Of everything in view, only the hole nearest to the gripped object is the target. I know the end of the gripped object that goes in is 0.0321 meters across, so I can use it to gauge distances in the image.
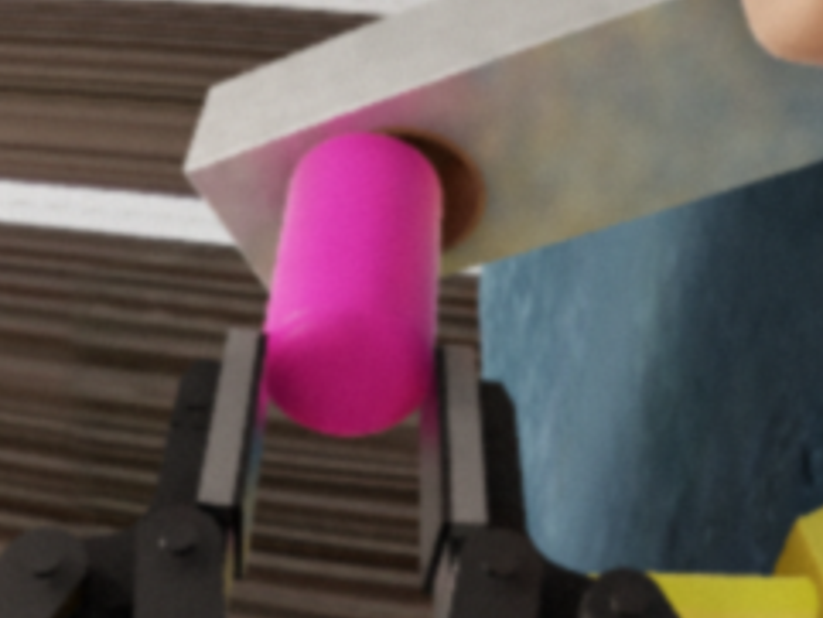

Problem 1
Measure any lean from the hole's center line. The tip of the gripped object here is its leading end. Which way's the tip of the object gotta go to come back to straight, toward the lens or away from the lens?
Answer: Toward
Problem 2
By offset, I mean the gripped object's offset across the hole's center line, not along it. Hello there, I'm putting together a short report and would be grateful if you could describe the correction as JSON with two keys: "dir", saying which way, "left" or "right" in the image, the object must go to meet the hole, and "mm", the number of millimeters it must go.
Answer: {"dir": "right", "mm": 7.2}
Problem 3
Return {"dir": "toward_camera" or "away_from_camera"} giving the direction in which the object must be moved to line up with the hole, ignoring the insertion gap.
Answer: {"dir": "away_from_camera"}
